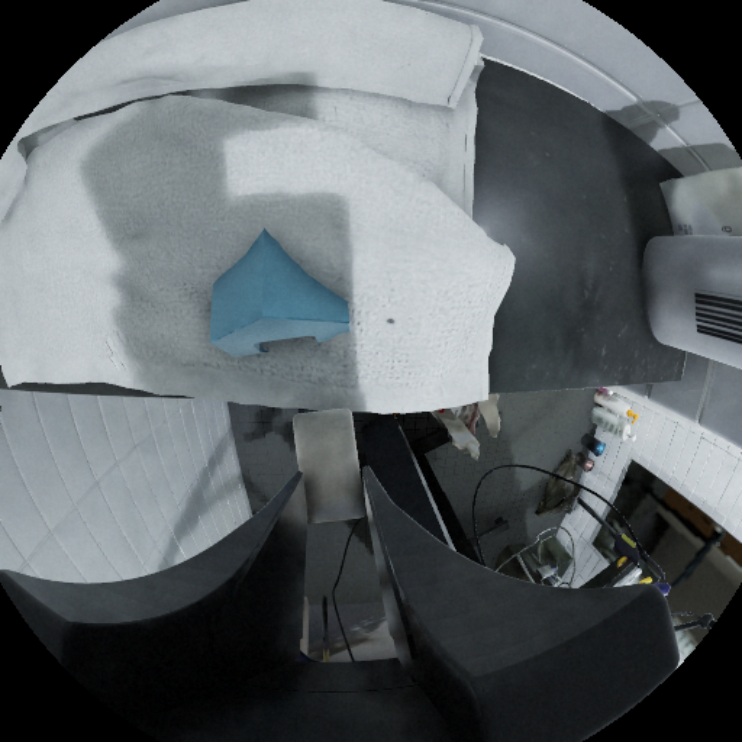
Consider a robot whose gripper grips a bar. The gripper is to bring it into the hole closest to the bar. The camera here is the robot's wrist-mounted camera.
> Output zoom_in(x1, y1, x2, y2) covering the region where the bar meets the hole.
zoom_in(180, 310, 440, 570)
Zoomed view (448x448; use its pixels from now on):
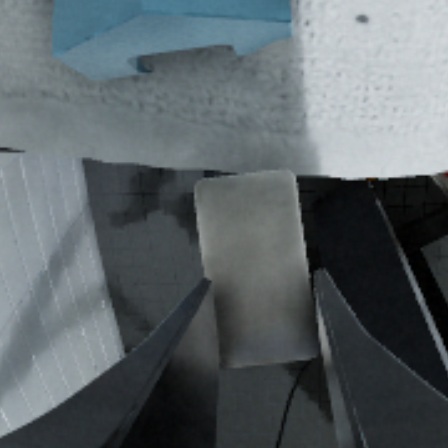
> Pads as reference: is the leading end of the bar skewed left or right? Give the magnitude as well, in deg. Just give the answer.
3° left
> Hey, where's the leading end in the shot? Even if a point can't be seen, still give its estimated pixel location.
(244, 175)
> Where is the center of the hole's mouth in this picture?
(182, 59)
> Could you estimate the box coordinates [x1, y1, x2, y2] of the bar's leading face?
[192, 166, 292, 183]
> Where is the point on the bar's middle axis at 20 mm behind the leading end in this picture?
(254, 253)
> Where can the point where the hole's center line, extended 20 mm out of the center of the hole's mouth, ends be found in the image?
(188, 137)
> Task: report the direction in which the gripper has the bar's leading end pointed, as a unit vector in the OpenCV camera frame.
[-0.15, -0.96, 0.22]
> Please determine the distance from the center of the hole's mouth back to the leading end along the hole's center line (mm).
30.4
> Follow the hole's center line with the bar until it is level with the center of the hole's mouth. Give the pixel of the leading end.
(233, 59)
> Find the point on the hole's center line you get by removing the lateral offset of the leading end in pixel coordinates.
(192, 179)
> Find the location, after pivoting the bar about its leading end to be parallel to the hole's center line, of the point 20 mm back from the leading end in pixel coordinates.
(254, 253)
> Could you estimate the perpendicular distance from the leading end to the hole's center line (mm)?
13.8
